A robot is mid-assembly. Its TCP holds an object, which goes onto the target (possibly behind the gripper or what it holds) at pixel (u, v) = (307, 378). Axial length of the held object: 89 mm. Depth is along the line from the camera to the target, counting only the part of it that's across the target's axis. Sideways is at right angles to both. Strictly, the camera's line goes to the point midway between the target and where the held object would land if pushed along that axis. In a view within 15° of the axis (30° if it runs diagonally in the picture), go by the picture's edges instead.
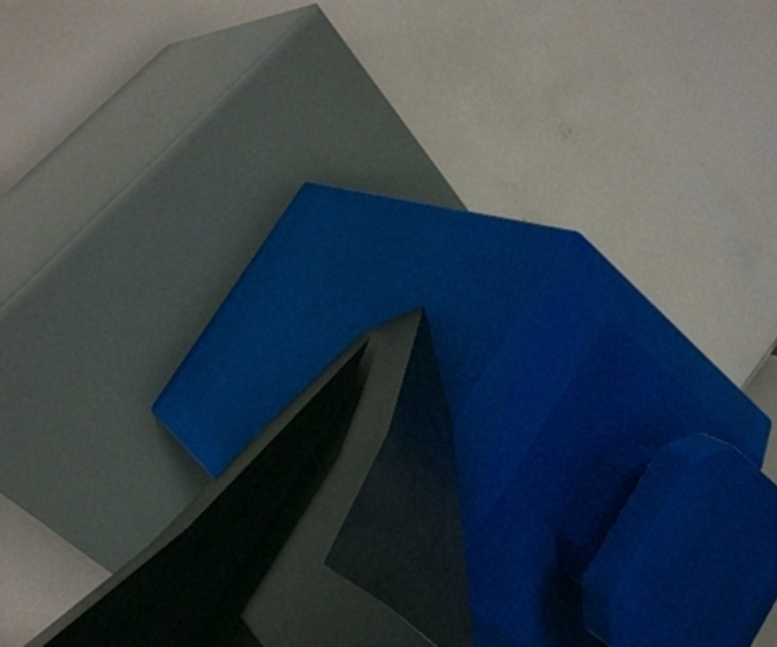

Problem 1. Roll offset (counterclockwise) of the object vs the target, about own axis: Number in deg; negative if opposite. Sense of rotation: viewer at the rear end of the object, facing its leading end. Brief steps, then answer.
Across its leading end, its midline runs from [254, 470] to [397, 252]
Matched to the target, that would run from [236, 457] to [413, 267]
So it's rolled about 11° counterclockwise
Final answer: +11
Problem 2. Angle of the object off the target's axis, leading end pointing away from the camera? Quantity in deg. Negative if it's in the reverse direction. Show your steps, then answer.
If it were straight, the object would be seen about 29° from end-on
It's seen about 29° from end-on
Its rear end leans 29 - 29 = 0°
Final answer: 0
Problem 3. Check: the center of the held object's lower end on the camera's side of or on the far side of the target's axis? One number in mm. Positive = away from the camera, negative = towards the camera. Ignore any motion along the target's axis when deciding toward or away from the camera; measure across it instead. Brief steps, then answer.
Leading end at [327, 359], target at [307, 378]
Gap along the axis ≈ 1.8 mm
Pushed straight on, it lands at [323, 357]
Its miss has a component of 5.6 px away from the camera
Scale that way ≈ 4.94 px/mm
Offset = 5.6 / 4.94 = 1.1 mm
Final answer: +1.1
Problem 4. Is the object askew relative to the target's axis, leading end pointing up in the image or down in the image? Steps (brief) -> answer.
Leading end at [327, 359]
50 mm back along its center line: [488, 449]
If it were straight, that would be at [499, 433]
The difference has a component of 18.9 px down in the image
At about 7.62 px/mm, that's 18.9 / 7.62 = 2.5 mm
Its rear end leans asin(2.5 / 50) = 3° that way, so its leading end points up in the image
Final answer: Up
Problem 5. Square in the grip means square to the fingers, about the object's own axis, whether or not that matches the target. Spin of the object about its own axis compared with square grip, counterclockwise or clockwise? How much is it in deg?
Counterclockwise, 10 degrees
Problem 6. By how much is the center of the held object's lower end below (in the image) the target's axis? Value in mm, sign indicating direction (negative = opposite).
-4.5
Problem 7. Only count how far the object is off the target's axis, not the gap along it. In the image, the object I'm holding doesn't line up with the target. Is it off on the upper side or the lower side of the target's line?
upper
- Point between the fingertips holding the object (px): [480, 432]
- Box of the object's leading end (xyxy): [147, 178, 477, 521]
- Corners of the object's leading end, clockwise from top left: [305, 178], [477, 316], [347, 521], [147, 410]
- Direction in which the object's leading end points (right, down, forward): [-0.52, -0.20, 0.83]
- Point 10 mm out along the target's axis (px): [333, 390]
